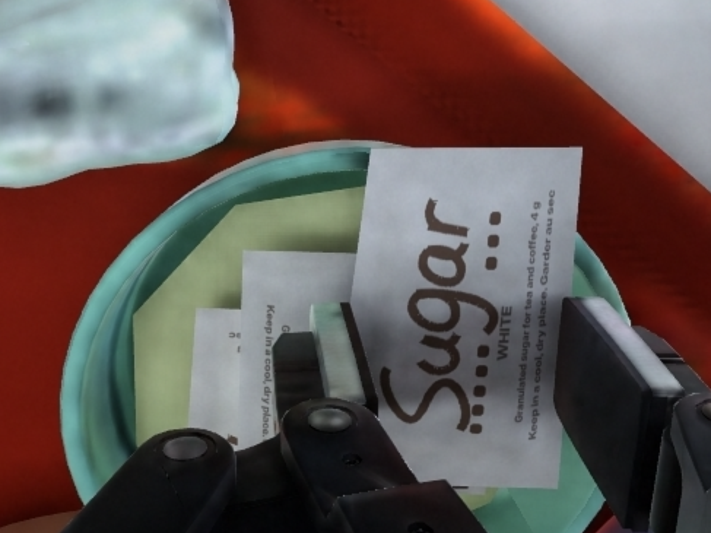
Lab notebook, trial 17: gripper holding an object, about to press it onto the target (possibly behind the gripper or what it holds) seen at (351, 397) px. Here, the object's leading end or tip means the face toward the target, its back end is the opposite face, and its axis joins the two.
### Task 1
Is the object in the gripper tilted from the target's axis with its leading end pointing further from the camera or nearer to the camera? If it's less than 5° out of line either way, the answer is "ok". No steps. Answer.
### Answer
ok
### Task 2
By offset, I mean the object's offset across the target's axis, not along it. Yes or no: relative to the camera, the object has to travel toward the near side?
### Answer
No
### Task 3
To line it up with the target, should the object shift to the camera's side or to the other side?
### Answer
the other side
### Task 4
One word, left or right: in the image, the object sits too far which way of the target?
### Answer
right
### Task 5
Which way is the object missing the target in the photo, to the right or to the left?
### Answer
It's missing it to the right.
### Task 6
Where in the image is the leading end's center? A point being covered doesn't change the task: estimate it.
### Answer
[457, 330]
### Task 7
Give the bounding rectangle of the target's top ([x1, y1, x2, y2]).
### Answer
[267, 287, 443, 498]
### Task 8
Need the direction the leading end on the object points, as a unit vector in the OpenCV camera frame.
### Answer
[-0.01, -0.41, 0.91]
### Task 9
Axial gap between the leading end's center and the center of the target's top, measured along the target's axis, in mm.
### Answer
13.6 mm
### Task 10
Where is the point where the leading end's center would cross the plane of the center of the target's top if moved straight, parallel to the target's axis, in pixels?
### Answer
[441, 296]
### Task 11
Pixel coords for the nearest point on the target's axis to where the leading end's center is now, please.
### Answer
[359, 437]
